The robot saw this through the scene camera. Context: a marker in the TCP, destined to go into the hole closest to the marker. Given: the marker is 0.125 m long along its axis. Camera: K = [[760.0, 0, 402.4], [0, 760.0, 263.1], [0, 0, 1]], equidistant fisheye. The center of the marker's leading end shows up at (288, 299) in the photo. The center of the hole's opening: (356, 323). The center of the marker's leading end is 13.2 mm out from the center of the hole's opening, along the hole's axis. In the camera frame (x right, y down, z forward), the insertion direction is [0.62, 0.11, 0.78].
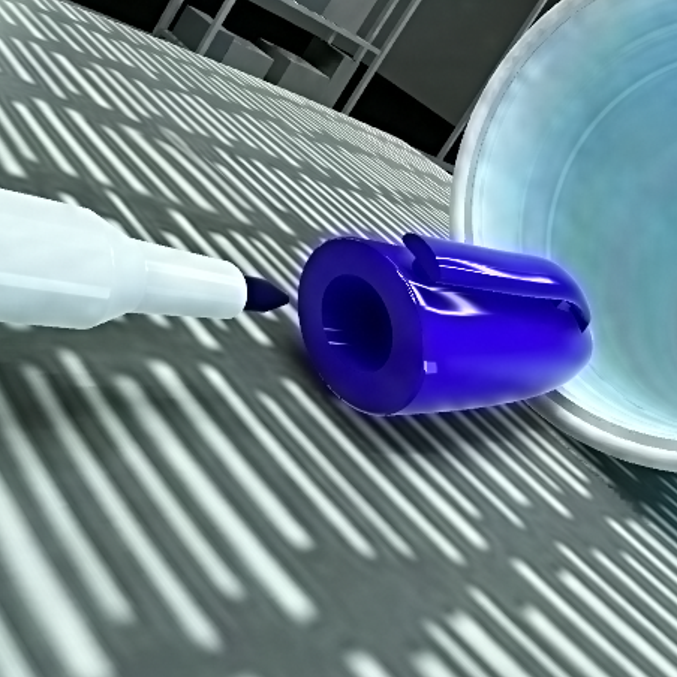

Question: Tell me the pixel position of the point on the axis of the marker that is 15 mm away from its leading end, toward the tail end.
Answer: (159, 279)
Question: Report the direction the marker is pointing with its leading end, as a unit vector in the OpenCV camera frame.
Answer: [0.59, 0.14, 0.79]
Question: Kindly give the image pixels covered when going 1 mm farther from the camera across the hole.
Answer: 6.8
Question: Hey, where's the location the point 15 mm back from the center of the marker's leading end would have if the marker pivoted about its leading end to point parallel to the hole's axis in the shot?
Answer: (155, 284)
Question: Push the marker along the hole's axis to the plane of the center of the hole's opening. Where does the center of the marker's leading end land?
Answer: (378, 308)
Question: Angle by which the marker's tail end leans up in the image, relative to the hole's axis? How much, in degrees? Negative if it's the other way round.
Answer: 1
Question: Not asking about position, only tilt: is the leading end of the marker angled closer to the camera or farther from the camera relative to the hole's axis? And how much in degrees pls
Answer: 2° farther
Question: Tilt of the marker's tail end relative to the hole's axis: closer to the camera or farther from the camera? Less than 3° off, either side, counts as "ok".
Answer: ok
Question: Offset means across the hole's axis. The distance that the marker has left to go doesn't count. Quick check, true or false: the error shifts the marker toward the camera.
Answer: True
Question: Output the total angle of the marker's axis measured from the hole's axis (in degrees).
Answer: 2
